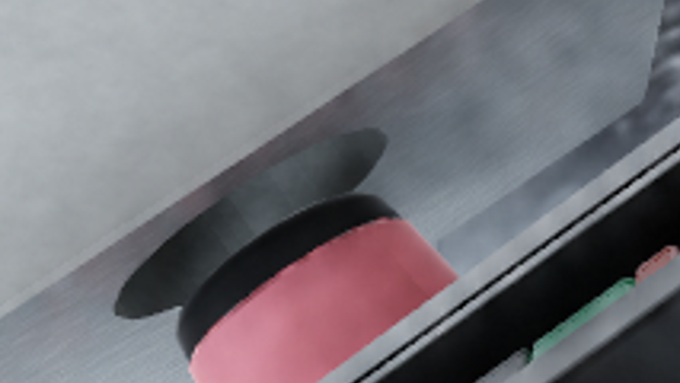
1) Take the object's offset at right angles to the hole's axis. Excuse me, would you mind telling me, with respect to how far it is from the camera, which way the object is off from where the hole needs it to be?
Too near the camera
